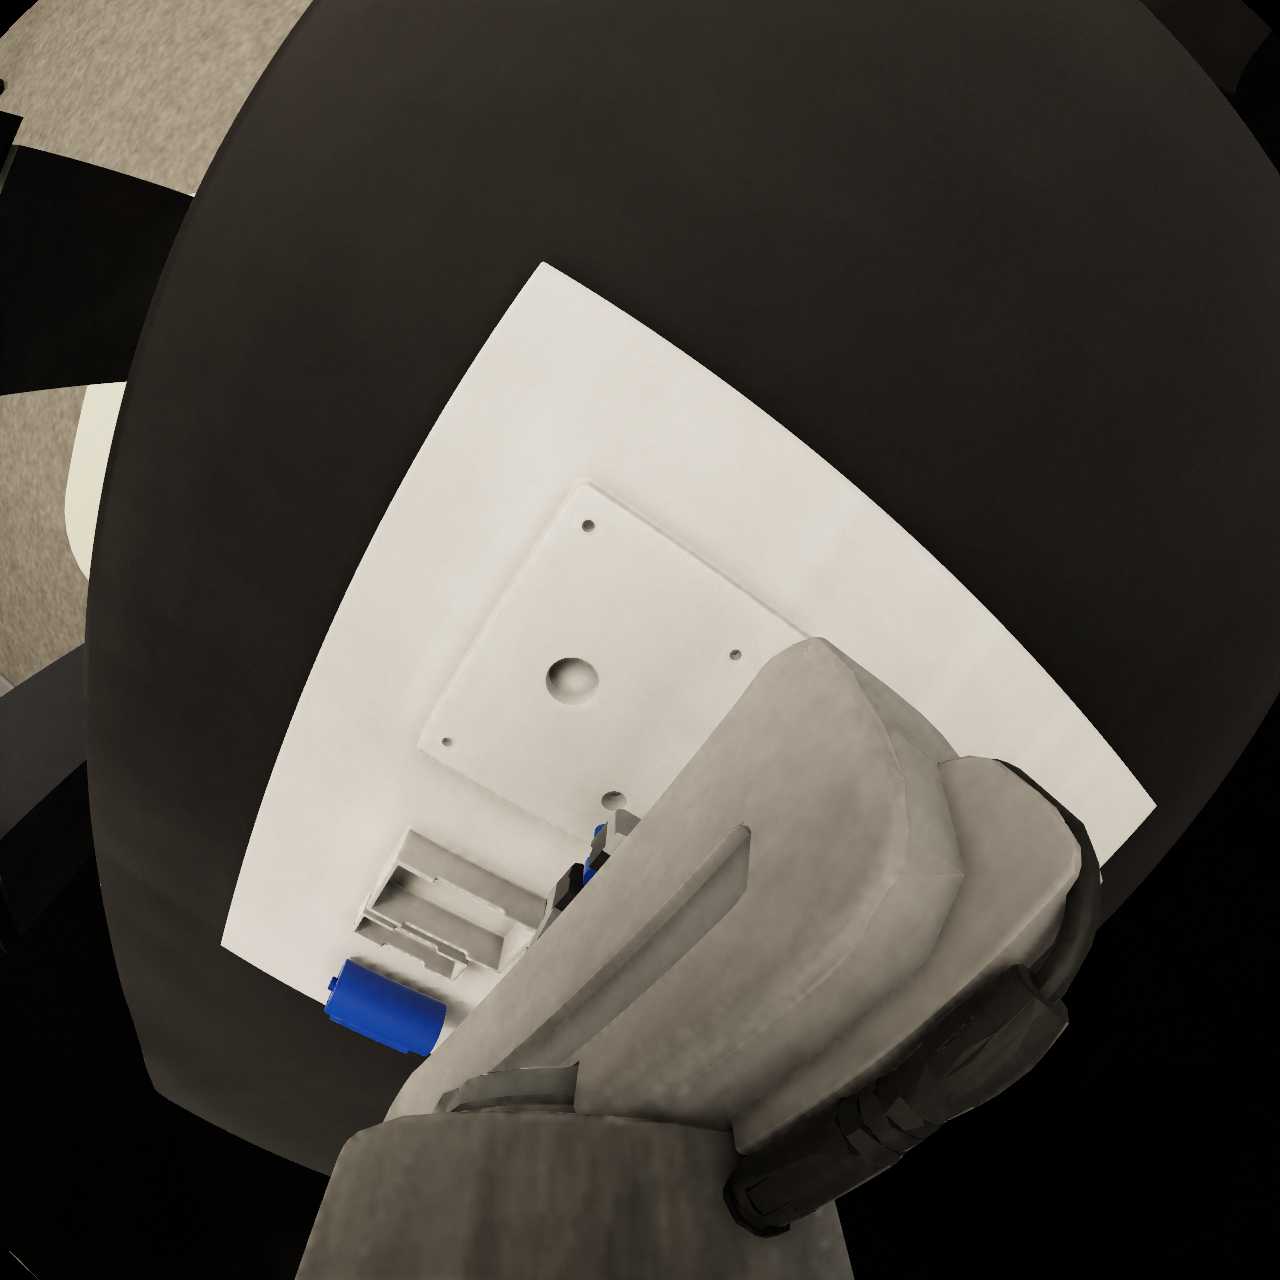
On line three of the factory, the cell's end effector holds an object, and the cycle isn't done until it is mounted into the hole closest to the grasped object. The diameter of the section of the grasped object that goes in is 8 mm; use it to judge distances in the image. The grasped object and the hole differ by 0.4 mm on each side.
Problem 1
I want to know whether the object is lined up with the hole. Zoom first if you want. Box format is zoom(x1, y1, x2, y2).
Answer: zoom(560, 760, 660, 860)
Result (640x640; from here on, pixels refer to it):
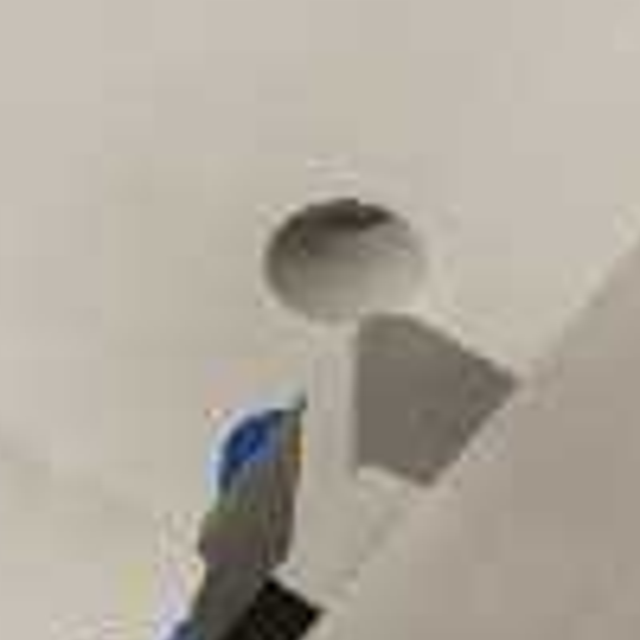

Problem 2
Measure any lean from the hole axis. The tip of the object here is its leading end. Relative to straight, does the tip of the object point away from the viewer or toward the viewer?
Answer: away

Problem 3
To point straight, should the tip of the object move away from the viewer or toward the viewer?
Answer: toward

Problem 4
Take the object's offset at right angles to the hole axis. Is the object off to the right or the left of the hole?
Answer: It's off to the left.

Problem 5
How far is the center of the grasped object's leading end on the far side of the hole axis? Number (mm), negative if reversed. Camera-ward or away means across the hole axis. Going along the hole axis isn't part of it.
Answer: 7.1

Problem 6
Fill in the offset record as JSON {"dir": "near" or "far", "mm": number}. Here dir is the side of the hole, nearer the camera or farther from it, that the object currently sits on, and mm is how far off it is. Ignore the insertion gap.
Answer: {"dir": "far", "mm": 7.1}

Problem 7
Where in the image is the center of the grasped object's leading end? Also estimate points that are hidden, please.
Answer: (293, 467)

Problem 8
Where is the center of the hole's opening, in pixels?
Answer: (346, 266)

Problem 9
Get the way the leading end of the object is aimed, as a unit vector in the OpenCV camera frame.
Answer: [-0.02, -0.26, 0.97]

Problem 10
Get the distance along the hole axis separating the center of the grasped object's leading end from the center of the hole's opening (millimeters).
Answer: 9.3

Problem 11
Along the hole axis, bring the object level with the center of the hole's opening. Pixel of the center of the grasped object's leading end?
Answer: (298, 362)
